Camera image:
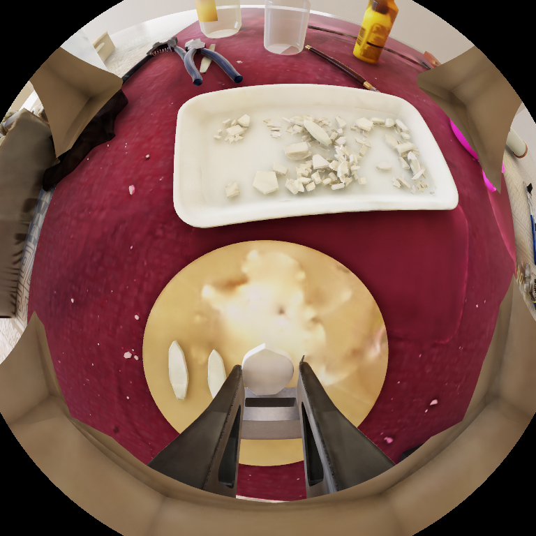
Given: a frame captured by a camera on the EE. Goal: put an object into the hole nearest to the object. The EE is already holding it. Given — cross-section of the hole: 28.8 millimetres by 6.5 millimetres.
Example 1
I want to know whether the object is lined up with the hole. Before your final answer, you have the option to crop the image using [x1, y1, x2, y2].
[230, 330, 340, 440]
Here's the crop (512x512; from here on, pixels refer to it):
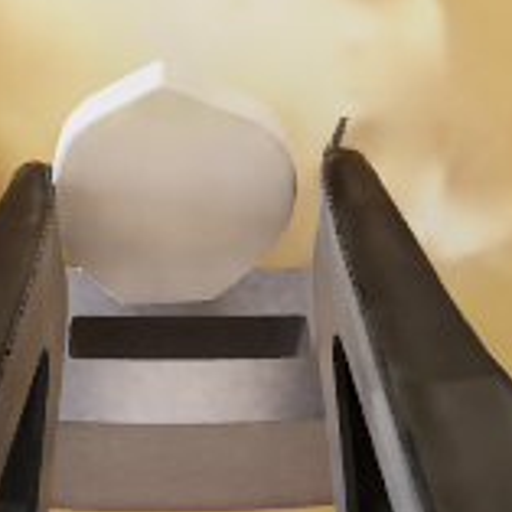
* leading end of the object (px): (165, 294)
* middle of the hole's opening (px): (189, 337)
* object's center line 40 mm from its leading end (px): (175, 81)
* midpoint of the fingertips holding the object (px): (189, 191)
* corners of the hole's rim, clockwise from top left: (70, 313), (306, 312), (312, 356), (67, 358)
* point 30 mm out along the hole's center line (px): (203, 197)
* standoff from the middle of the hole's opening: 2 mm
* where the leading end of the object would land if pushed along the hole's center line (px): (164, 302)

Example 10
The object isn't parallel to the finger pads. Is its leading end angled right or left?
left

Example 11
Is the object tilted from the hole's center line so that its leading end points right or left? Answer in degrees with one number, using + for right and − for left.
0

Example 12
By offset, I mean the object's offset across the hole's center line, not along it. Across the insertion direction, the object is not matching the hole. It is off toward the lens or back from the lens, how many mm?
Back from the lens, 5 mm.

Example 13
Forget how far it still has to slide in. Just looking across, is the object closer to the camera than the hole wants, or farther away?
farther away

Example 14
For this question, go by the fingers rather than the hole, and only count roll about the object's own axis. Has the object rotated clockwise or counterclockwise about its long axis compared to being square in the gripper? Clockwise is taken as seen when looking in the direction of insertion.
counterclockwise

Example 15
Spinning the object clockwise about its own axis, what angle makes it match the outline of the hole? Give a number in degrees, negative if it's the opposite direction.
1
